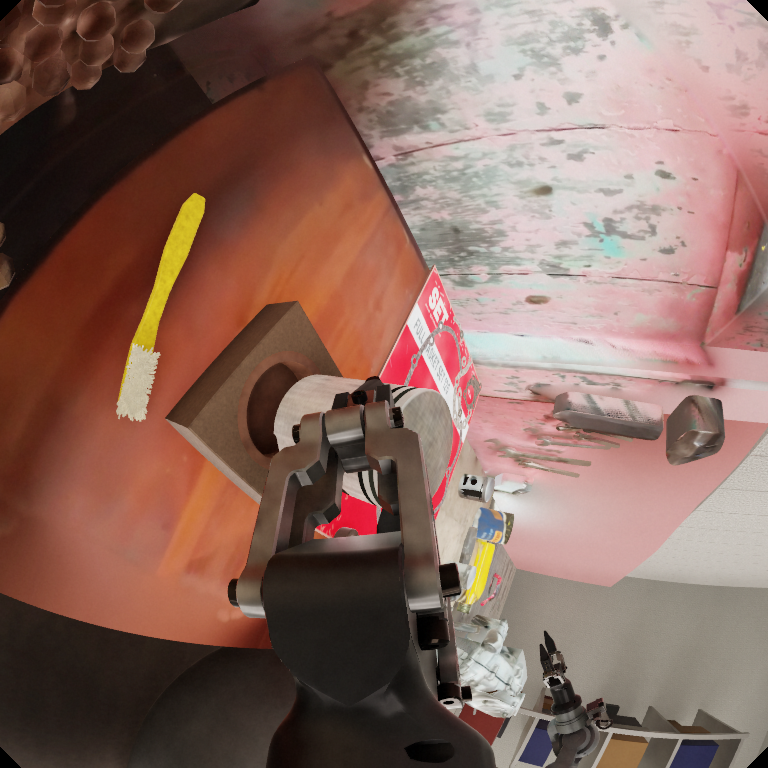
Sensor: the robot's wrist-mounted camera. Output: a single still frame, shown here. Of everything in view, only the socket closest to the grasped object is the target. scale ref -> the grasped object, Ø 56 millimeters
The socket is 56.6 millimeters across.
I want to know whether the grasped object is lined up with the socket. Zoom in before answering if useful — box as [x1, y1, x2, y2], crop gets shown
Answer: [150, 260, 500, 610]
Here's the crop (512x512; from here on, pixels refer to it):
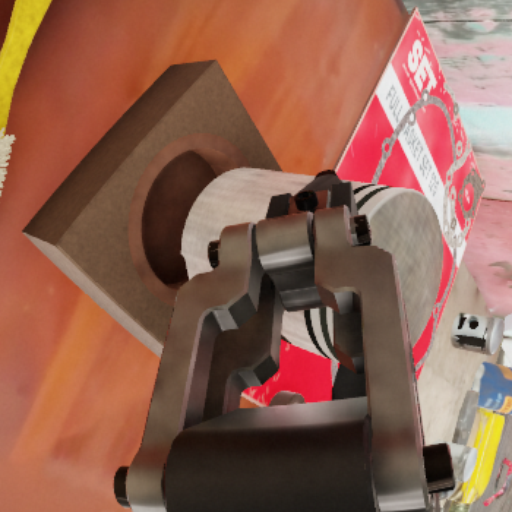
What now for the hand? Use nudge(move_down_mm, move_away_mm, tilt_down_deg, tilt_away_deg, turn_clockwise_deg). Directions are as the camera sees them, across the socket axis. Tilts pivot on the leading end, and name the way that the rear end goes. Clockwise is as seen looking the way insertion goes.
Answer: nudge(-4.3, -8.2, -2, 4, 0)
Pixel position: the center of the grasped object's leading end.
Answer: (242, 242)
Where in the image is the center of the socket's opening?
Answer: (201, 222)
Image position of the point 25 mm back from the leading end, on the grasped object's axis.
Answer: (290, 255)
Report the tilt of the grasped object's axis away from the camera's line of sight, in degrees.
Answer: 43°
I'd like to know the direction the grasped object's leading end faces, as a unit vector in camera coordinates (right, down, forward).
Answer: [-0.78, -0.10, 0.61]
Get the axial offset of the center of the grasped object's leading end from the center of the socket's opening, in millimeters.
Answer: 15.6 mm
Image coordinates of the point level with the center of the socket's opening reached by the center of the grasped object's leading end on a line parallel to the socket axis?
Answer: (214, 236)
